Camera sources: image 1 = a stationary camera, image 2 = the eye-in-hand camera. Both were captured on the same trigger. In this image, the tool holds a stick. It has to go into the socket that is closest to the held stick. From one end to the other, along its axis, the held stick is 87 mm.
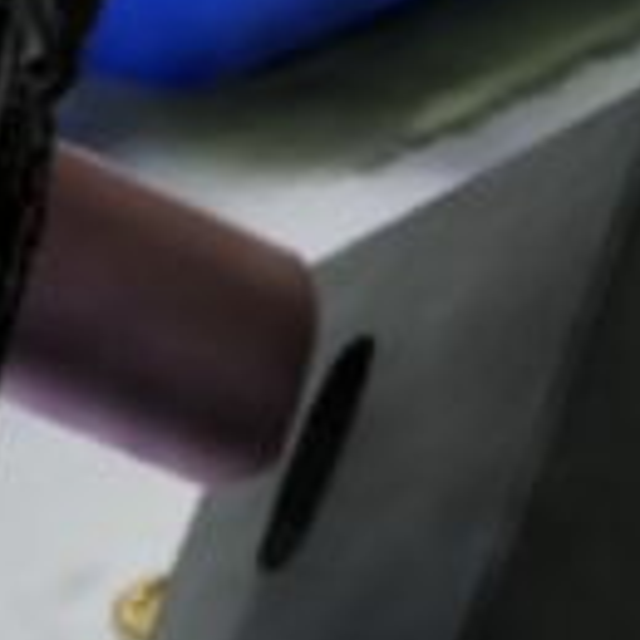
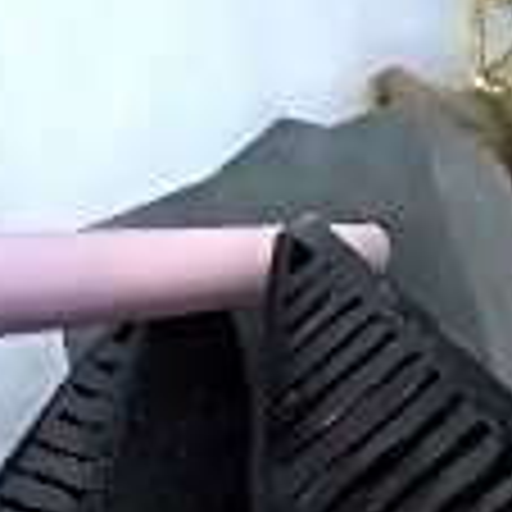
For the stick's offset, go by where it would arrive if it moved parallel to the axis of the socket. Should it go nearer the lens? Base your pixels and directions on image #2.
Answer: No
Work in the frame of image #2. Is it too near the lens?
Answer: Yes
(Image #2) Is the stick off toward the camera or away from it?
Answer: toward
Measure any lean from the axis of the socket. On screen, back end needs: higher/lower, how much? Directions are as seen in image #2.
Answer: Higher, 9°
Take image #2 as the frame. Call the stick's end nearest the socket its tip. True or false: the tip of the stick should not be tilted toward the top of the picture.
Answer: True
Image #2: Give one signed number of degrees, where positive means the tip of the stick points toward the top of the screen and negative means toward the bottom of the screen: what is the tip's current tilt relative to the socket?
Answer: 9
